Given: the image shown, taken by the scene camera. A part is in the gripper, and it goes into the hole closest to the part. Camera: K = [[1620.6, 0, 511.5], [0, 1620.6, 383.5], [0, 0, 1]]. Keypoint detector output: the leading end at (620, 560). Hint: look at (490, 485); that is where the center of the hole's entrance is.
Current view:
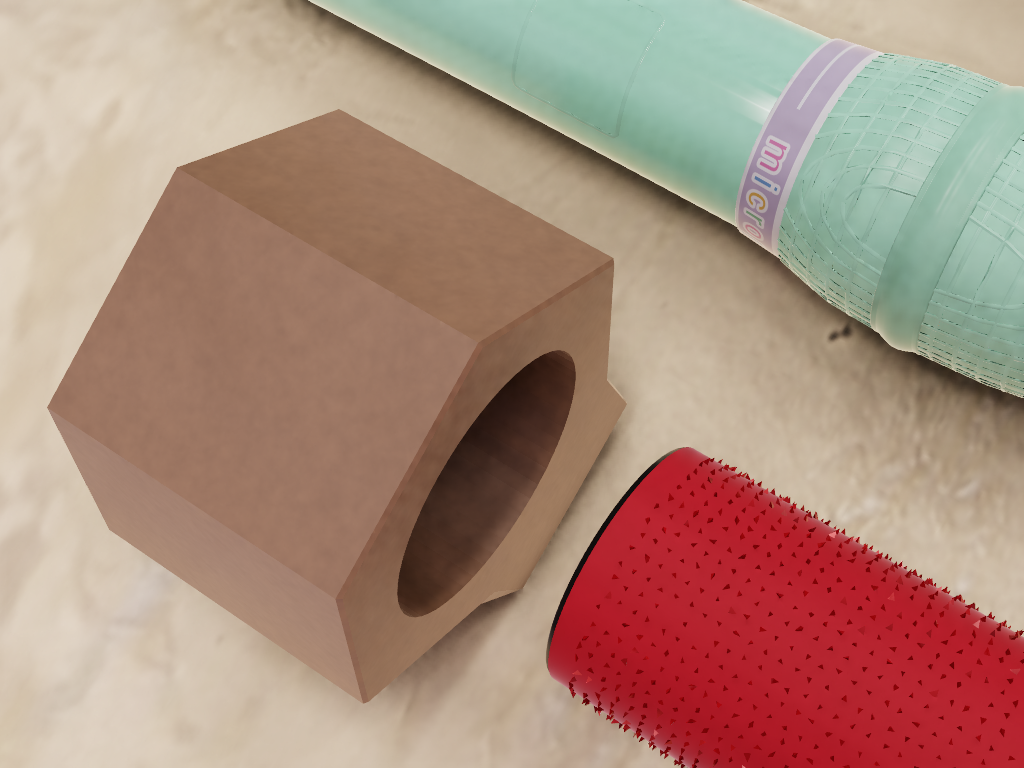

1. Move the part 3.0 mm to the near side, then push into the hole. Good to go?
Not yet. That move goes the wrong way. Swing the part's rear end 3° to the far side, pivoting on its leading end. Shift the part 3.0 mm to the far side. Then slide it straight in.
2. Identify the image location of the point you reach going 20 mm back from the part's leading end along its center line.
(741, 635)
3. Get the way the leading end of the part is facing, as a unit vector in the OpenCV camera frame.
[-0.81, -0.47, 0.36]
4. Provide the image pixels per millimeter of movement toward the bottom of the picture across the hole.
6.8
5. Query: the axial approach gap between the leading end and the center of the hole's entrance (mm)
23.1 mm
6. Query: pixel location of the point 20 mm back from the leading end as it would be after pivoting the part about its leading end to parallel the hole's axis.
(742, 636)
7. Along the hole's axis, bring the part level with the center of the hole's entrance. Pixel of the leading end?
(486, 479)
